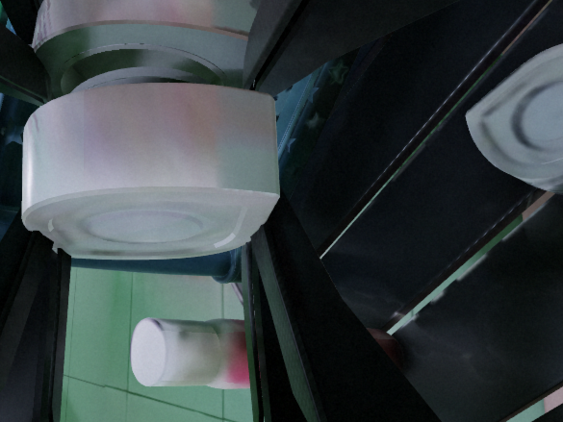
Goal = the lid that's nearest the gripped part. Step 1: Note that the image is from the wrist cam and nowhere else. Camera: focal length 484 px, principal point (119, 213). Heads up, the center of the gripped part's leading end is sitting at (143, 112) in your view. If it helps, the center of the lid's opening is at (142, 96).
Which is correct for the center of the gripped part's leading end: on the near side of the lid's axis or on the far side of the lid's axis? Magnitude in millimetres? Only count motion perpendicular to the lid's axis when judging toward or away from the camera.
2 mm to the near side
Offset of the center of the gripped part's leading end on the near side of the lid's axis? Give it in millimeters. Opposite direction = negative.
2
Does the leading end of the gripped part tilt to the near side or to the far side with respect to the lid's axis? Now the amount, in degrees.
4° to the far side
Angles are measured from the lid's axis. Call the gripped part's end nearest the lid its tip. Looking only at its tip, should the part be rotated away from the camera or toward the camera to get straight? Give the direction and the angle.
Toward the camera, 4°
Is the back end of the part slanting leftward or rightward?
It slants rightward.
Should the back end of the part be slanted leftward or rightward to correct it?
It should be slanted leftward.
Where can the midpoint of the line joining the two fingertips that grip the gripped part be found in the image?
(148, 198)
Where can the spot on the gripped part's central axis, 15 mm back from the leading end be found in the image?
(144, 174)
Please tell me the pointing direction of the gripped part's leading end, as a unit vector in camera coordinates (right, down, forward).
[0.00, -0.96, 0.30]
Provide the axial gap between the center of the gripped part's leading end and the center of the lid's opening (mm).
5
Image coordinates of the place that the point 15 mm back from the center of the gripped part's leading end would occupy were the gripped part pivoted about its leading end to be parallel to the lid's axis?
(138, 176)
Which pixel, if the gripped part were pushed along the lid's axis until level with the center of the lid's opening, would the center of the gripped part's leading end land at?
(145, 91)
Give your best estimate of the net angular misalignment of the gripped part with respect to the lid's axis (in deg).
6
